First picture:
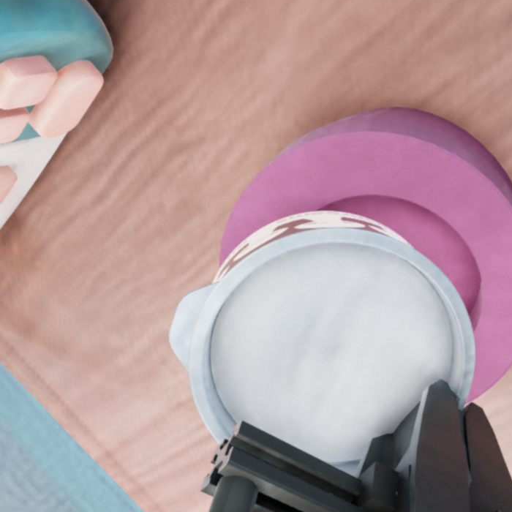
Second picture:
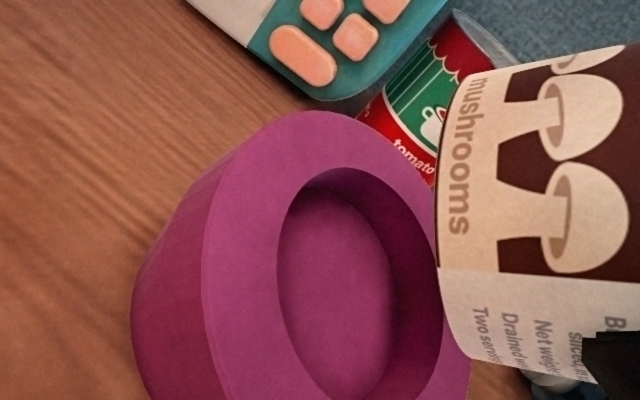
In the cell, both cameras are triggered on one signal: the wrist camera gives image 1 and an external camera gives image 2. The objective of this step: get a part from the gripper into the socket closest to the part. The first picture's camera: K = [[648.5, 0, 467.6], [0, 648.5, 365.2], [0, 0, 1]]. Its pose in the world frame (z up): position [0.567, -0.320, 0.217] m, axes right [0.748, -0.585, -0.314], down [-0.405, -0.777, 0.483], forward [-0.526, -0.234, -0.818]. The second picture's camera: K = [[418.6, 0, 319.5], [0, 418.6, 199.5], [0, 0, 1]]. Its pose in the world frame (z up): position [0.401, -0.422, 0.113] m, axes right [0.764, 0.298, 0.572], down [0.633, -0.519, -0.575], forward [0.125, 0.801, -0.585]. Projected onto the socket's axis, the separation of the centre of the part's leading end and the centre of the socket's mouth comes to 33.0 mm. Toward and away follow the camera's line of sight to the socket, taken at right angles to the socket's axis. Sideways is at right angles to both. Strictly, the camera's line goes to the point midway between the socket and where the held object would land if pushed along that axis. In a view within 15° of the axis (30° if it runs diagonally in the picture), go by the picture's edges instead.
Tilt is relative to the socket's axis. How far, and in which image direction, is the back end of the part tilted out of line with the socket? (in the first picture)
11° to the right
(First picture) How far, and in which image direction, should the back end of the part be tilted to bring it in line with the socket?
11° to the left
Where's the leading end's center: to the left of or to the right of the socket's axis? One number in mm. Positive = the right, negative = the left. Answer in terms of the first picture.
-11
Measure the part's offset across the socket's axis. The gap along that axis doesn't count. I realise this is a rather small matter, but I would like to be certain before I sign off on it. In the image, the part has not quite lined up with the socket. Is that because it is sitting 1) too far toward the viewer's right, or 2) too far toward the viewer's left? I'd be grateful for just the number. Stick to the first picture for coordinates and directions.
2
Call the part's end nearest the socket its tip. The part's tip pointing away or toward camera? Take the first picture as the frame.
away
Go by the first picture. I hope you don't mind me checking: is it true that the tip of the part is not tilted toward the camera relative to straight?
Yes
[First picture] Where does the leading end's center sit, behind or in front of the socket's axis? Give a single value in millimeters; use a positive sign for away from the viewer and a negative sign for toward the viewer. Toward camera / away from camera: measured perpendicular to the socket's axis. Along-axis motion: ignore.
-2
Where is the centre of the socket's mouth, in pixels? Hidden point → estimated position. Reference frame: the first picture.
[379, 296]
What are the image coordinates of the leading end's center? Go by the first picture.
[329, 328]
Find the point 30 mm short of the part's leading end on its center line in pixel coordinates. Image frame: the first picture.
[338, 366]
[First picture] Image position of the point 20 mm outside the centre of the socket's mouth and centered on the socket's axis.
[372, 324]
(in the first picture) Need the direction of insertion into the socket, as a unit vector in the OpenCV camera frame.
[0.00, -0.52, 0.85]
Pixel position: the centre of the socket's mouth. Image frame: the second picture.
[374, 281]
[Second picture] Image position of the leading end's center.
[481, 215]
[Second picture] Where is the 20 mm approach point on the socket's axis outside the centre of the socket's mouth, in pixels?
[434, 268]
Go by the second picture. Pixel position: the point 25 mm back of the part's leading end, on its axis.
[607, 214]
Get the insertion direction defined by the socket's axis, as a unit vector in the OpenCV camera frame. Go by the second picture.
[-0.66, 0.29, 0.69]
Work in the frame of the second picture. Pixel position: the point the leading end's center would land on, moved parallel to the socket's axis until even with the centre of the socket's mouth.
[377, 244]
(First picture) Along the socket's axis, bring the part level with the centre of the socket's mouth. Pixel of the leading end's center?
[347, 281]
